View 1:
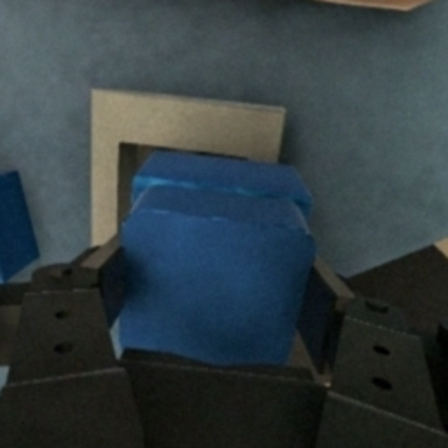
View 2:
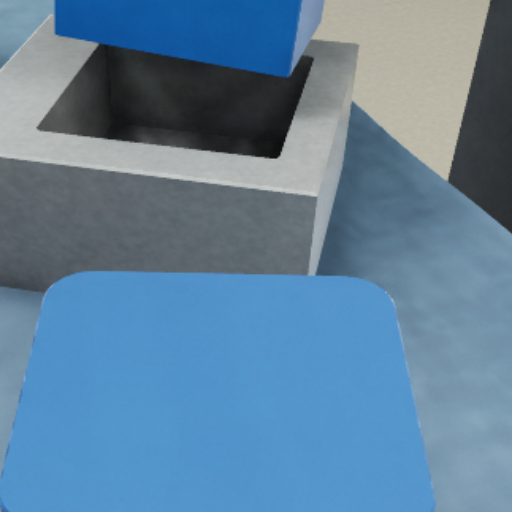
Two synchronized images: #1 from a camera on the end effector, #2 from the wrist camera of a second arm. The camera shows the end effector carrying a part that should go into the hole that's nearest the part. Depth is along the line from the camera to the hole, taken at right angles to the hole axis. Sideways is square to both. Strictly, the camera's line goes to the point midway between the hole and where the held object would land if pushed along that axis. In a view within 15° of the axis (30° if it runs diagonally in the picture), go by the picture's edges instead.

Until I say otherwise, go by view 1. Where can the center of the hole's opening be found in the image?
(177, 211)

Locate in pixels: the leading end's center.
(215, 222)

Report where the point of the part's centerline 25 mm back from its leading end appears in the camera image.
(214, 248)

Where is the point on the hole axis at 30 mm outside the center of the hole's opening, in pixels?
(160, 234)

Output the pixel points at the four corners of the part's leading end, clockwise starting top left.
(152, 149), (295, 166), (270, 286), (146, 271)

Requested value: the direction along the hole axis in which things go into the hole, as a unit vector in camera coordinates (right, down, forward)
[0.16, -0.29, 0.94]

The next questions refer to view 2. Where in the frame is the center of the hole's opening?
(183, 91)

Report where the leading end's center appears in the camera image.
(197, 27)

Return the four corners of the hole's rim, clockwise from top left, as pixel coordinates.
(105, 35), (314, 56), (278, 159), (32, 130)

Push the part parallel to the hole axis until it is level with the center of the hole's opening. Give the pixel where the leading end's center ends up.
(196, 60)

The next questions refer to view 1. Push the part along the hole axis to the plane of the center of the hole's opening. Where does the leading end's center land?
(218, 216)

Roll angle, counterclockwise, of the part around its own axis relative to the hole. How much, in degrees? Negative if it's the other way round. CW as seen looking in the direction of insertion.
-1

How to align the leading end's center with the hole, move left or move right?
left

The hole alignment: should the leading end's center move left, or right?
left

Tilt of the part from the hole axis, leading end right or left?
left

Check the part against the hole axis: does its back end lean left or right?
right

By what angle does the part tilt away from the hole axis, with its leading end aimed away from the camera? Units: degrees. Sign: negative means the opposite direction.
-1

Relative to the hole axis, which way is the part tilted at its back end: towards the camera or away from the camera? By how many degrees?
1 degree away
